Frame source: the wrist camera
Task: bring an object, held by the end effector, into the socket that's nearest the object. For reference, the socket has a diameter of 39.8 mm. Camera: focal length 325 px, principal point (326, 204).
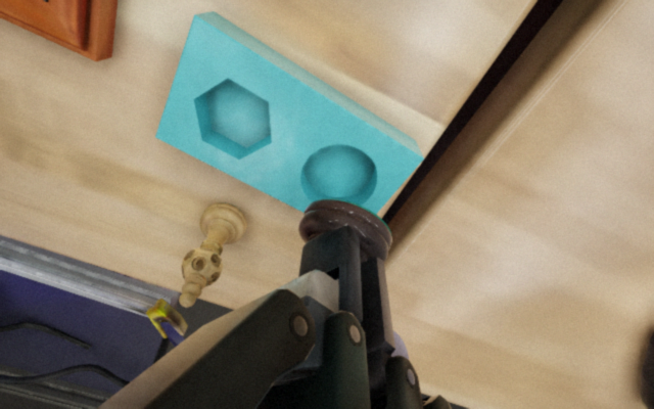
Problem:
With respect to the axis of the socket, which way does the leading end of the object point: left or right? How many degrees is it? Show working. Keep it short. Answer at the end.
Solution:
Leading end at (348, 225)
10 mm back along its center line: (339, 246)
If it were straight, that would be at (349, 241)
The difference has a component of 9.4 px left
At about 2.62 px/mm, that's 9.4 / 2.62 = 3.6 mm
Its rear end leans asin(3.6 / 10) = 21° that way, so its leading end points right
So: right, 21°

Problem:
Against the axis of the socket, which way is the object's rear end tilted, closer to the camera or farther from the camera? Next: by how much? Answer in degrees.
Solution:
farther, 23°

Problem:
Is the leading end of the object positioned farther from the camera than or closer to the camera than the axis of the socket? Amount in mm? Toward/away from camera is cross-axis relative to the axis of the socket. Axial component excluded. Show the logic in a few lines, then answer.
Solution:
Leading end at (348, 225), socket at (338, 180)
Gap along the axis ≈ 42.7 mm
Pushed straight in, it lands at (347, 174)
Its miss has a component of 5.6 px closer to the camera
Scale that way ≈ 1.71 px/mm
Offset = 5.6 / 1.71 = 3.3 mm
So: closer, 3.3 mm

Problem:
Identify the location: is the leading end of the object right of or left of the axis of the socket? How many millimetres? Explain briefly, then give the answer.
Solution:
Leading end at (348, 225), socket at (338, 180)
Gap along the axis ≈ 42.7 mm
Pushed straight in, it lands at (347, 174)
Its miss has a component of 8.4 px right
Scale that way ≈ 1.95 px/mm
Offset = 8.4 / 1.95 = 4.3 mm
So: right, 4.3 mm

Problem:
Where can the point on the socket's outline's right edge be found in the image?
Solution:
(377, 179)

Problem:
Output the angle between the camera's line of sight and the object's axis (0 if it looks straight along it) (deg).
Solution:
62°

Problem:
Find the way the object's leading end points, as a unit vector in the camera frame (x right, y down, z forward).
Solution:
[0.38, -0.78, 0.50]
